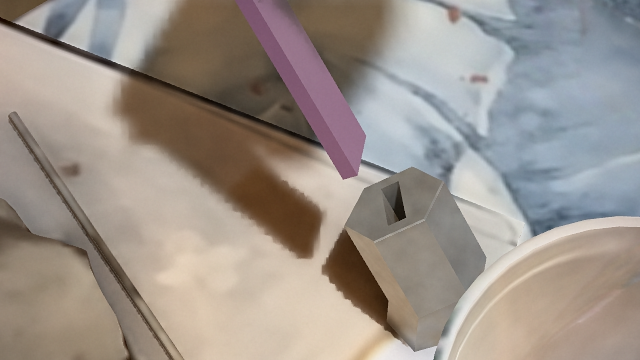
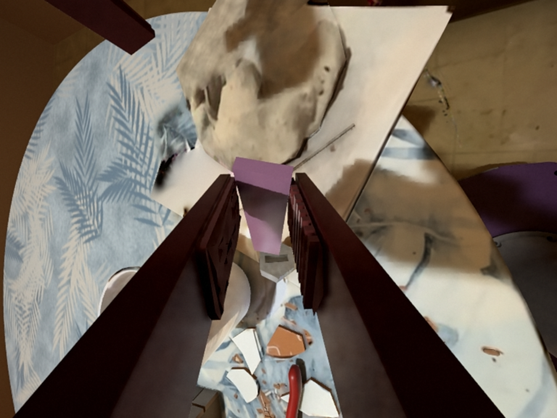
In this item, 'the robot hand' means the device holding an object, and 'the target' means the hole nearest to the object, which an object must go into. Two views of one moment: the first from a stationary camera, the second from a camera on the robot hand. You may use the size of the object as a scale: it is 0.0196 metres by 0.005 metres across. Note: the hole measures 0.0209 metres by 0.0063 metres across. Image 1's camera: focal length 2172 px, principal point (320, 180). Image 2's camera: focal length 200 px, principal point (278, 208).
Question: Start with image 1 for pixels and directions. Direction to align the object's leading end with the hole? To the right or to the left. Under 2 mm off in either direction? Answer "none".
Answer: right

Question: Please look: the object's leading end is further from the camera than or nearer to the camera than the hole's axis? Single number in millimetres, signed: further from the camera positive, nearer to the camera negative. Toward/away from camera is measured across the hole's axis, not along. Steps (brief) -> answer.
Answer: Image 1: leading end at (354, 157), hole at (393, 203)
Image 2: leading end at (267, 249), hole at (276, 258)
Let g be the gap along the axis, d the offset away from image 1's camera, and s the offset to the right in image 1
s ≈ -3.2 mm
In image 1 it looks 18.0 mm out along the axis: 0.84 g + 0.55 d = 18.0
In image 2 it looks -8.0 mm across the axis (right is positive): 0.93 d + 0.36 s = -8.0
Solving: g = 26.2 mm, d = -7.4 mm
Answer: -7.4

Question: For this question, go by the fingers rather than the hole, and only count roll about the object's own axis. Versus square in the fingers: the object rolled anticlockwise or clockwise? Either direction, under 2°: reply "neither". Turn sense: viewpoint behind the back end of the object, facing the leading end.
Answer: clockwise

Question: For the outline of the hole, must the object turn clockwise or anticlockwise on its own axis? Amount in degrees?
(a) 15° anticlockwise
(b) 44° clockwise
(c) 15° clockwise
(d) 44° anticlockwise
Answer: a

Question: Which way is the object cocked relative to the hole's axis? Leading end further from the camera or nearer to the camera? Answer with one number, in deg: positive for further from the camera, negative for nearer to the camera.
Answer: 0
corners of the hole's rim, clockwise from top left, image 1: (380, 189), (398, 180), (406, 217), (387, 226)
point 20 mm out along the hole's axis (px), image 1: (366, 156)
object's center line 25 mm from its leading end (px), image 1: (318, 96)
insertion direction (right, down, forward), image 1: [0.44, 0.73, 0.53]
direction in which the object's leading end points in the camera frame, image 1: [0.44, 0.73, 0.52]
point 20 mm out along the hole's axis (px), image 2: (277, 253)
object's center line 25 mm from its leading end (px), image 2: (266, 239)
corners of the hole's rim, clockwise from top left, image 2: (264, 255), (287, 254), (288, 261), (265, 262)
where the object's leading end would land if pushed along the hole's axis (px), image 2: (267, 257)
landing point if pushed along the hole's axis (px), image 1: (390, 219)

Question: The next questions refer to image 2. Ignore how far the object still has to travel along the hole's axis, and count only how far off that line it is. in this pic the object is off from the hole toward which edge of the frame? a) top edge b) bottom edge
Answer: a
